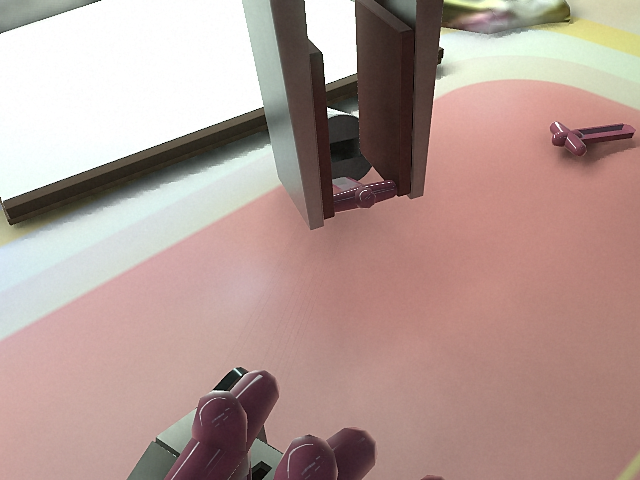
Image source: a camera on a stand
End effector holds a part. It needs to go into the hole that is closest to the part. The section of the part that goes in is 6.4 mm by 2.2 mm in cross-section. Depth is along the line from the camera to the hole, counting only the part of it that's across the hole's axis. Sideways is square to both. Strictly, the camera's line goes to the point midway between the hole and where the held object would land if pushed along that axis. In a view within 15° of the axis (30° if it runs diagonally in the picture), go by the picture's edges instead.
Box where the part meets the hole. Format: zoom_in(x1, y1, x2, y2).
zoom_in(290, 140, 410, 260)
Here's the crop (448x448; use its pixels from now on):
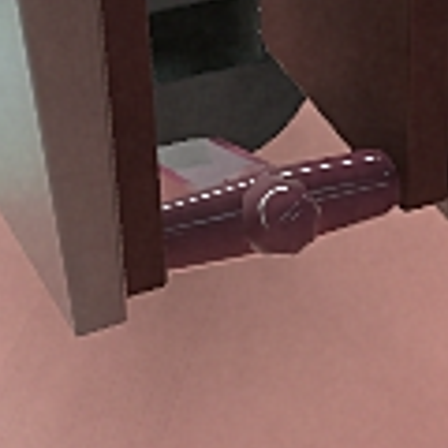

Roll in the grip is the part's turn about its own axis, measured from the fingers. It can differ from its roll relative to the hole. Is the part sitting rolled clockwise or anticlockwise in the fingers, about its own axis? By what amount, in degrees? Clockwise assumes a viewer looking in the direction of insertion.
clockwise, 1°

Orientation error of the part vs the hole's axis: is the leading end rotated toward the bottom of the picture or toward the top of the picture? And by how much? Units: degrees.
down, 2°

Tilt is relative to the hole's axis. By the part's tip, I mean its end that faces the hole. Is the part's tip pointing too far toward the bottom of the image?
Yes

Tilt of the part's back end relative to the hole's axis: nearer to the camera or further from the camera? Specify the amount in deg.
nearer, 1°

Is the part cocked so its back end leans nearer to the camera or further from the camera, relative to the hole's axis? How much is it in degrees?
nearer, 1°

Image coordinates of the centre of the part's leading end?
[173, 157]

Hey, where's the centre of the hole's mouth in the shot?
[197, 38]

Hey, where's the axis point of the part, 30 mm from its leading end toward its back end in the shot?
[288, 222]

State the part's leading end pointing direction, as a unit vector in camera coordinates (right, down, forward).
[-0.22, -0.22, 0.95]

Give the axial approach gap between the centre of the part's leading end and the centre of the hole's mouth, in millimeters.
3 mm

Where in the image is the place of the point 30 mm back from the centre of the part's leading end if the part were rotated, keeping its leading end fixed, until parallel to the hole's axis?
[288, 241]

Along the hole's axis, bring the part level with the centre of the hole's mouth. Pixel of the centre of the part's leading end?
[163, 150]

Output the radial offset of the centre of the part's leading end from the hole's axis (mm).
9 mm
